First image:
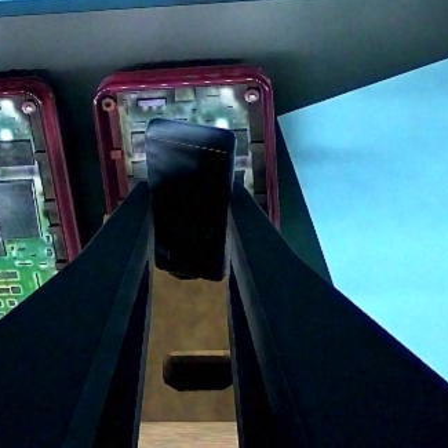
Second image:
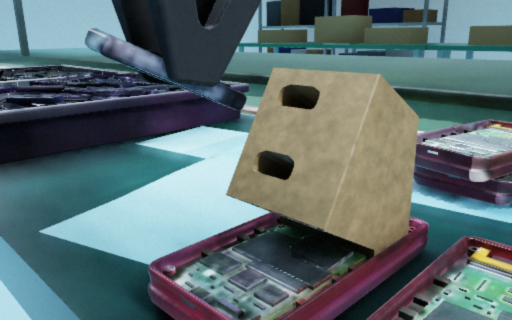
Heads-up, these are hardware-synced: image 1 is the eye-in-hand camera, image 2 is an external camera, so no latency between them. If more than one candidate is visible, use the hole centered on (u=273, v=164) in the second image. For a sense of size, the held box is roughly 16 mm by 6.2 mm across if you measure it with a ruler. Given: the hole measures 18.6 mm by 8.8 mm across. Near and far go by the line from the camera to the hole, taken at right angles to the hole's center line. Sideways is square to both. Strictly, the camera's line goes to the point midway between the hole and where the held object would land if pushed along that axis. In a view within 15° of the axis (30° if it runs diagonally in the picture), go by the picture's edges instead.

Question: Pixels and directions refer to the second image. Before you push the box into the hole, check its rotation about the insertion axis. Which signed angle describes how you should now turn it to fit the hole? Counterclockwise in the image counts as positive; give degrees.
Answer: +12°

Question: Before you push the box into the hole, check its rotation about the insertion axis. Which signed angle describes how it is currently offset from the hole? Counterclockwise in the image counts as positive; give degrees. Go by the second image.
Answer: -12°

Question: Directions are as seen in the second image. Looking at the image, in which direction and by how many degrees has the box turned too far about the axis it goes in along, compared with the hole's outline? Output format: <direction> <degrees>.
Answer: clockwise 12

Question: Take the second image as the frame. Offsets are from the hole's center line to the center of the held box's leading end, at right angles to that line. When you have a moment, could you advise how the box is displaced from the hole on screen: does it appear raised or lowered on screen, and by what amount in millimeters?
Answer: Raised, 12.5 mm

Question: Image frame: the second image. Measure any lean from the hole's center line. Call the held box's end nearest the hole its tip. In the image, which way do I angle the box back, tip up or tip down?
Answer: Tip down

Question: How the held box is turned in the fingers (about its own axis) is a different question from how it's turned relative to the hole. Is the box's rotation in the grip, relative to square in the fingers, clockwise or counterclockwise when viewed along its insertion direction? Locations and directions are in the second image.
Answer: Clockwise

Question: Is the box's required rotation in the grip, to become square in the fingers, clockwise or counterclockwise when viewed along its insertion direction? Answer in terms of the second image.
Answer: Counterclockwise

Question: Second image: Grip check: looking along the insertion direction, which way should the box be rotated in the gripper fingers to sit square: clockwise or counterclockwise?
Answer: Counterclockwise

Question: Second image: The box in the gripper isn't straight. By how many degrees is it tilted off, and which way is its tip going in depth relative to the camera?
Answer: 5°, tip toward the camera
